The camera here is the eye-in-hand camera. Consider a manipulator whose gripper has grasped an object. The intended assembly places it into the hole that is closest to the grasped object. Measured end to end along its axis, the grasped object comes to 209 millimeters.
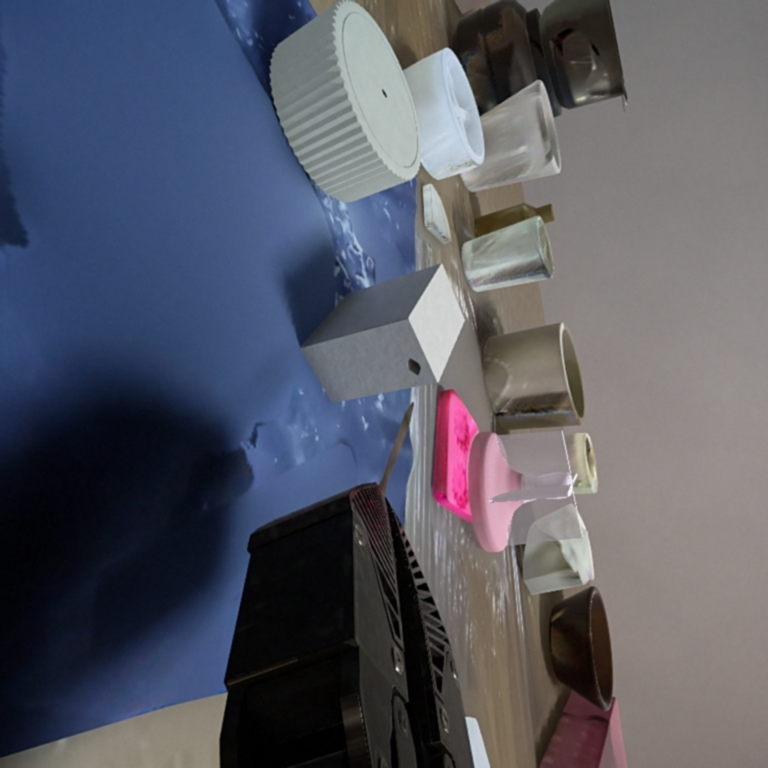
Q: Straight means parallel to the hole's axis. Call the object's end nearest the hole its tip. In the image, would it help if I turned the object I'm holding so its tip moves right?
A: Yes

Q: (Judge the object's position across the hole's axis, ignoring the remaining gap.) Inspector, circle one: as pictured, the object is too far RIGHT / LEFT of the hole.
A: Right

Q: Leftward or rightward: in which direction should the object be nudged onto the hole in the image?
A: Leftward

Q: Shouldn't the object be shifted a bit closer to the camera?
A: Yes

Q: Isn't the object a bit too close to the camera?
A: No
